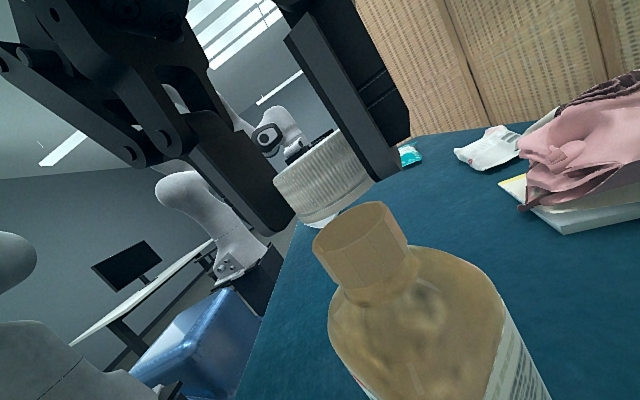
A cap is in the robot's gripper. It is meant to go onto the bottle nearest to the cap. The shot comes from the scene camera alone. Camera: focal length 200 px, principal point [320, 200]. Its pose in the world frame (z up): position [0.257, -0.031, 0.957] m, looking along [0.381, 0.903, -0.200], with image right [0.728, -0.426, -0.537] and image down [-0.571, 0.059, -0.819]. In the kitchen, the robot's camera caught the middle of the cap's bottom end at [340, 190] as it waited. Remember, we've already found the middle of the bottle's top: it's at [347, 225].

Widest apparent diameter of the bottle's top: 87 px
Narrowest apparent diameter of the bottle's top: 33 px
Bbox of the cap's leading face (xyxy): [300, 160, 385, 224]
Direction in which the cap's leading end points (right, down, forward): [0.58, 0.77, 0.25]
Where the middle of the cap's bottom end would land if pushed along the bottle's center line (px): [355, 215]
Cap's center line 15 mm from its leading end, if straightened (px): [318, 156]
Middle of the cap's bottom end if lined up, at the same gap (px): [330, 199]
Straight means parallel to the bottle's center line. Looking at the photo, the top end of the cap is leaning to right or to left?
left
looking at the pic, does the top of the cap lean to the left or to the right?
left
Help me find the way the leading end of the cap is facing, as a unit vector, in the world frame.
[0.08, 0.02, -1.00]
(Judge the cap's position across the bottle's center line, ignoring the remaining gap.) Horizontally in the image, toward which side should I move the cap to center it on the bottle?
The left.
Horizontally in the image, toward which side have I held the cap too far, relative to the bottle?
The right.
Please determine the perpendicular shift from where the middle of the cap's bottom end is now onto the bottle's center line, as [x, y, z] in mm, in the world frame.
[-5.9, -1.2, 0.0]
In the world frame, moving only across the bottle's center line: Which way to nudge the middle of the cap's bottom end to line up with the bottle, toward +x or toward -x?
-x
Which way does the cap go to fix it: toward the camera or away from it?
Toward the camera, 4 mm.
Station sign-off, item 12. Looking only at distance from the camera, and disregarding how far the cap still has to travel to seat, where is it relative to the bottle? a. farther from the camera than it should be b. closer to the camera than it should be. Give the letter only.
a
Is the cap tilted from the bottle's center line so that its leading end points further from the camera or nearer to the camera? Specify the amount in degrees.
Further, 3 deg
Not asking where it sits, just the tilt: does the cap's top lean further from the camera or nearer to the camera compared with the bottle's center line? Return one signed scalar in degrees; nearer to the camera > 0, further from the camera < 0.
3
